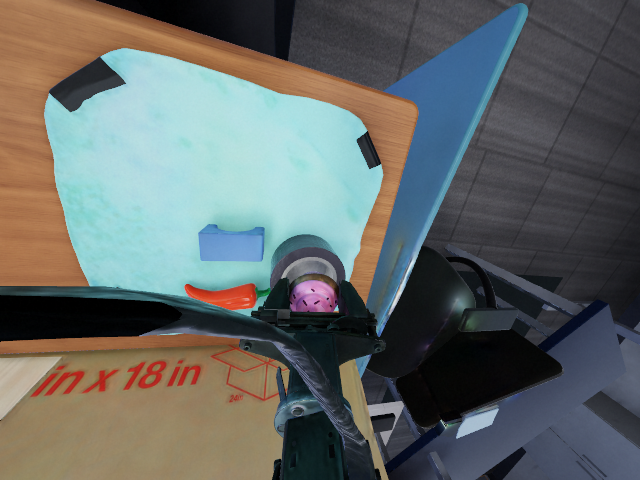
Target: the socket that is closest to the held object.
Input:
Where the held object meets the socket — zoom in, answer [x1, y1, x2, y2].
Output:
[260, 220, 360, 320]
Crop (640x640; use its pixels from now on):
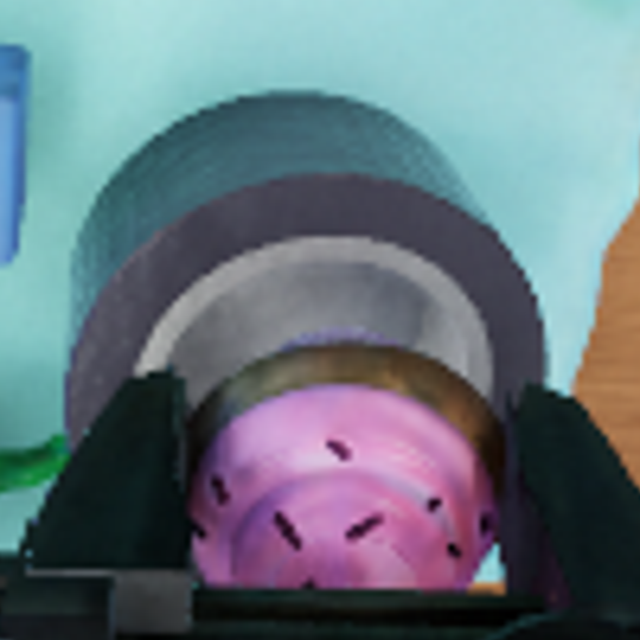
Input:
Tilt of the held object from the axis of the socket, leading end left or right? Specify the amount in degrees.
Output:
right, 9.1 deg
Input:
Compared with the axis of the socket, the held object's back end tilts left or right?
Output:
left
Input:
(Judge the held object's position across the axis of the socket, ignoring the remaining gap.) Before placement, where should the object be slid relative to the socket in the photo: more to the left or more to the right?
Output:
It should be slid more to the left.
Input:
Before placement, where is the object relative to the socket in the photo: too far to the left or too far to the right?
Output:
It's too far to the right.
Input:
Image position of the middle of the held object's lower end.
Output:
(340, 402)
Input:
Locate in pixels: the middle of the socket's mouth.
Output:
(315, 399)
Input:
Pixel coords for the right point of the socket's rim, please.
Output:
(465, 351)
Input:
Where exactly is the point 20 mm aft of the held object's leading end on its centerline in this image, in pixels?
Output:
(341, 476)
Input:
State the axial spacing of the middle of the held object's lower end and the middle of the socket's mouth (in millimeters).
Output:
2.6 mm
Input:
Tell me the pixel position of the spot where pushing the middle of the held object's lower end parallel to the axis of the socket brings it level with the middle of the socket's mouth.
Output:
(337, 393)
